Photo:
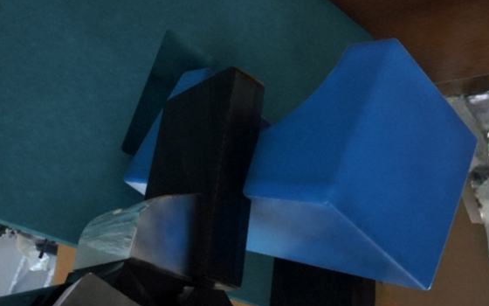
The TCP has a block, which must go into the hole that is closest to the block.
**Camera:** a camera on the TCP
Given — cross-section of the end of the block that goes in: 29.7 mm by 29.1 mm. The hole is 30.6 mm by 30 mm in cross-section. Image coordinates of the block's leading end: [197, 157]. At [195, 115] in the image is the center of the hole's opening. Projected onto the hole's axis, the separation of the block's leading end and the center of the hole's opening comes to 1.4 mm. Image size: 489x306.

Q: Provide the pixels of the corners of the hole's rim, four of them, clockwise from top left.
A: [167, 27], [258, 85], [221, 197], [119, 150]
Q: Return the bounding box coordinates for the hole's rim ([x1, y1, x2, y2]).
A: [119, 27, 258, 197]
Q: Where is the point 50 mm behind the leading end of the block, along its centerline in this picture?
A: [363, 162]
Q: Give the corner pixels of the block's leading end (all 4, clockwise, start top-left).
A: [183, 70], [262, 140], [211, 242], [119, 179]
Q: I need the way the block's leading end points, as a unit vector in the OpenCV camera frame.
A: [-0.63, 0.03, 0.77]
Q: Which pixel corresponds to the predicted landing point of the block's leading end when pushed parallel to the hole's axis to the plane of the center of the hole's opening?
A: [194, 157]
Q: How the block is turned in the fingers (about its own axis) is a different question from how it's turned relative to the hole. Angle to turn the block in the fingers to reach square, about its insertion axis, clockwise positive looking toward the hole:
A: -11°
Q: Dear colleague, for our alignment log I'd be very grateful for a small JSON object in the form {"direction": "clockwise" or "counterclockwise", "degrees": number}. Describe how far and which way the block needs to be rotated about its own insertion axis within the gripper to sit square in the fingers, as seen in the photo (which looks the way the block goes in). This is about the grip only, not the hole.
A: {"direction": "counterclockwise", "degrees": 11}
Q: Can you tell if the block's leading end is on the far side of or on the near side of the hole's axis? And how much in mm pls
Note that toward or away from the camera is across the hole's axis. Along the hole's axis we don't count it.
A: near side, 0.5 mm
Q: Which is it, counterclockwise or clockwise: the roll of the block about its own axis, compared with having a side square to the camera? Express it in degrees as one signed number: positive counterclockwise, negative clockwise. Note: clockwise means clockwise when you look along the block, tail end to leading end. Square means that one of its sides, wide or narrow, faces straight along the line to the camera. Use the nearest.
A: -31
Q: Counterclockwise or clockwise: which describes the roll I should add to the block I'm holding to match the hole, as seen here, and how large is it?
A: Counterclockwise, 10°.
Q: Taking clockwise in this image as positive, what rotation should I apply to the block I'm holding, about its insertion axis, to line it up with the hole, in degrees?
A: -10°
